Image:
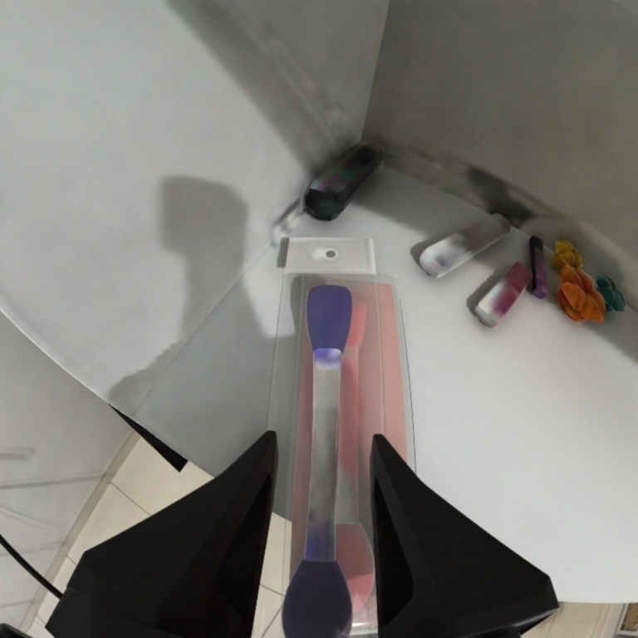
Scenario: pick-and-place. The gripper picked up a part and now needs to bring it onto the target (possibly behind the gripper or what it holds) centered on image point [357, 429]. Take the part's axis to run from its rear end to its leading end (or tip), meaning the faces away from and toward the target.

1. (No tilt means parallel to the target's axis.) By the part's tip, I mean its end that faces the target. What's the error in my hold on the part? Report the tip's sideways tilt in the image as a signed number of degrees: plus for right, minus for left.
8°
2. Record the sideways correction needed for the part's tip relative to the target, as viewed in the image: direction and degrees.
Left, 8°
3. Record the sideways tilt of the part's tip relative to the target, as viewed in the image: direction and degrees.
Right, 8°
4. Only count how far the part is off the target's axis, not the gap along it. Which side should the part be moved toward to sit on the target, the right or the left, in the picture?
right
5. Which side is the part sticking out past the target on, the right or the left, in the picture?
left
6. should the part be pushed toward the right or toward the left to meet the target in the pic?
toward the right
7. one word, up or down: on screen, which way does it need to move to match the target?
up
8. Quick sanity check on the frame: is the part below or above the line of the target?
Below
